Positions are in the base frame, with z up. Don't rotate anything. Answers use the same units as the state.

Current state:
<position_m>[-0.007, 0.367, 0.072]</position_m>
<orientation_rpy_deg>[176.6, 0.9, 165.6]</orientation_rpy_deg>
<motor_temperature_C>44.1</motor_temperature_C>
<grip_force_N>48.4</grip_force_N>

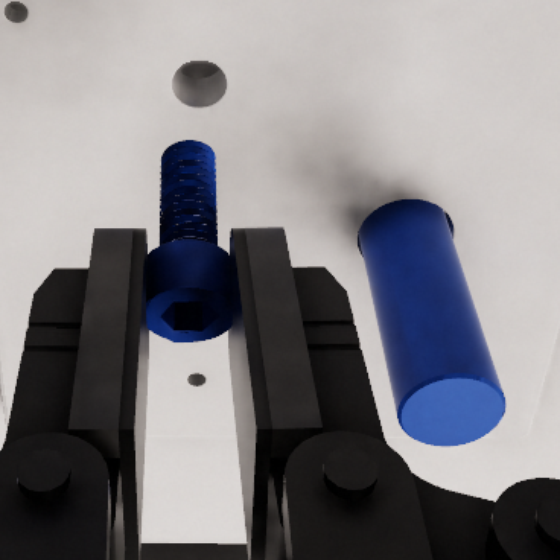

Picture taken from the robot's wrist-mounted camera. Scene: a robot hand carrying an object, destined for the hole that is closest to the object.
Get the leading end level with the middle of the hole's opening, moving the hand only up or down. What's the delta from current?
[0.000, 0.000, -0.021]
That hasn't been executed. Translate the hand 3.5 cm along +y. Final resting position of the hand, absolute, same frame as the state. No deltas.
[-0.007, 0.402, 0.072]
